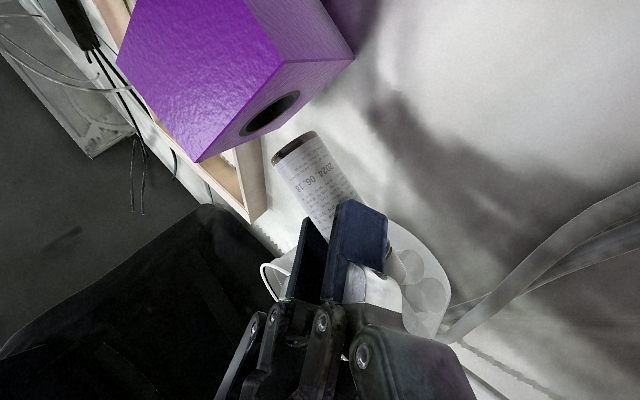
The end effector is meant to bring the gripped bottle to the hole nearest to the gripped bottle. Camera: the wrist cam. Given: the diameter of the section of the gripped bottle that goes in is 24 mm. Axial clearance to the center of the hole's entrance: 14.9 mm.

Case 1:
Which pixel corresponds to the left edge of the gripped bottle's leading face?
(269, 160)
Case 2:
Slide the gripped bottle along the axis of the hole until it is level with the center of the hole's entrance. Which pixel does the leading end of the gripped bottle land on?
(270, 115)
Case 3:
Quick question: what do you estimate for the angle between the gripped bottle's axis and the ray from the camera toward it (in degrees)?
83 degrees
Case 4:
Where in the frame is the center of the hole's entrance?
(270, 114)
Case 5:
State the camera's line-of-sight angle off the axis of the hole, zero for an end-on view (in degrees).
78 degrees
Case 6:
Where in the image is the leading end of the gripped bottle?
(291, 144)
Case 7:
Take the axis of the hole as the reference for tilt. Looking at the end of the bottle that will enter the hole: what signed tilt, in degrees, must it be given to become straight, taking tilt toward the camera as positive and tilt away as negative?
3°
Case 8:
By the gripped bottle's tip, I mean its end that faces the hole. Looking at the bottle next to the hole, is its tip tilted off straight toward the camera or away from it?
Its tip is tilted off away from the camera.
